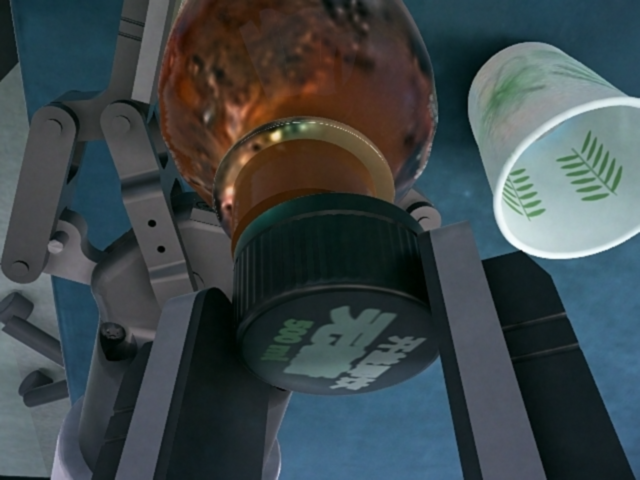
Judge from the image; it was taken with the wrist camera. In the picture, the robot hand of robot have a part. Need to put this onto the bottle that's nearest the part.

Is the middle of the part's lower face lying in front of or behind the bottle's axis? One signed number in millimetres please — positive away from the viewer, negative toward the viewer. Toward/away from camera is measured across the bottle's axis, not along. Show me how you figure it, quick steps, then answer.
Leading end at (332, 261), bottle at (308, 252)
Gap along the axis ≈ 3.0 mm
Pushed straight on, it lands at (331, 249)
Its miss has a component of 2.4 px toward the viewer
Scale that way ≈ 4.7 px/mm
Offset = 2.4 / 4.7 = 0.5 mm
=> -0.5
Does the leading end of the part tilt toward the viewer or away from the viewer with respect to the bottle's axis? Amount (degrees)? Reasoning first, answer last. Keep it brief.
Leading end at (332, 261)
10 mm back along its center line: (335, 314)
If it were straight, that would be at (336, 307)
The difference has a component of 7.9 px away from the viewer
At about 4.79 px/mm, that's 7.9 / 4.79 = 1.6 mm
Its back end leans asin(1.6 / 10) = 9° that way, so its leading end points toward the viewer
=> Toward, 9 deg
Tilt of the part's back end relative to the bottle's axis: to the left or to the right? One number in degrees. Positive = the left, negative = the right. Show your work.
Leading end at (332, 261)
10 mm back along its center line: (335, 314)
If it were straight, that would be at (336, 307)
The difference has a component of 0.9 px to the left
At about 6.88 px/mm, that's 0.9 / 6.88 = 0.1 mm
Its back end leans asin(0.1 / 10) = 1° that way, so its leading end points to the right
=> 1
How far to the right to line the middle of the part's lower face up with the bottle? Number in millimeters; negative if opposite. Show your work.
Leading end at (332, 261), bottle at (308, 252)
Gap along the axis ≈ 3.0 mm
Pushed straight on, it lands at (331, 249)
Its miss has a component of 23.1 px to the right
Scale that way ≈ 6.17 px/mm
Offset = 23.1 / 6.17 = 3.7 mm
=> -3.7
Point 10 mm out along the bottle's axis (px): (309, 296)
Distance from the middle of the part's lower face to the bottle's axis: 3.8 mm
